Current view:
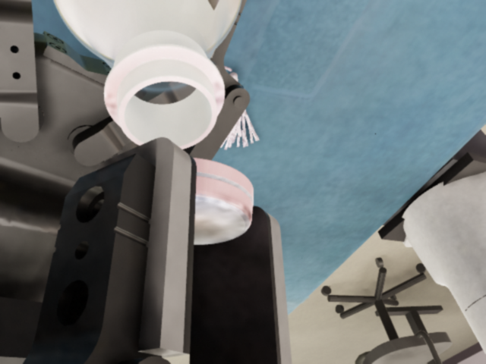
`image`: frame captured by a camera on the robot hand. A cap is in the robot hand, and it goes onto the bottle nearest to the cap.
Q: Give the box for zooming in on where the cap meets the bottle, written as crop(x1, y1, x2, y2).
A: crop(50, 0, 330, 280)
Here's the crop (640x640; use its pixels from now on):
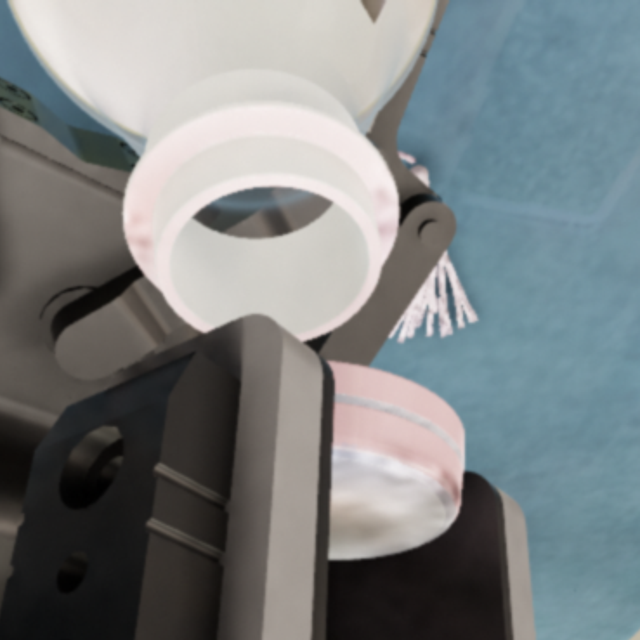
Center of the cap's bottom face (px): (323, 434)
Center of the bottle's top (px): (272, 269)
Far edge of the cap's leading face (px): (336, 493)
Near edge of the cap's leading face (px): (307, 358)
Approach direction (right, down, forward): [-0.20, -0.76, 0.62]
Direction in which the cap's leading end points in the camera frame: [0.02, -0.87, 0.49]
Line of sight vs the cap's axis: 62°
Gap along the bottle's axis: 21 mm
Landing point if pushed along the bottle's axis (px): (299, 290)

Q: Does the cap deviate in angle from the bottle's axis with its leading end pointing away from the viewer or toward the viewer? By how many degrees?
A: Toward, 11°

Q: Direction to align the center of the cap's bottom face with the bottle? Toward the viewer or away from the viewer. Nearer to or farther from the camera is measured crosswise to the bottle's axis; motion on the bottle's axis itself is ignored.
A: Toward

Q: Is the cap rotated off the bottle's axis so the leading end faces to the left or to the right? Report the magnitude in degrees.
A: Right, 12°
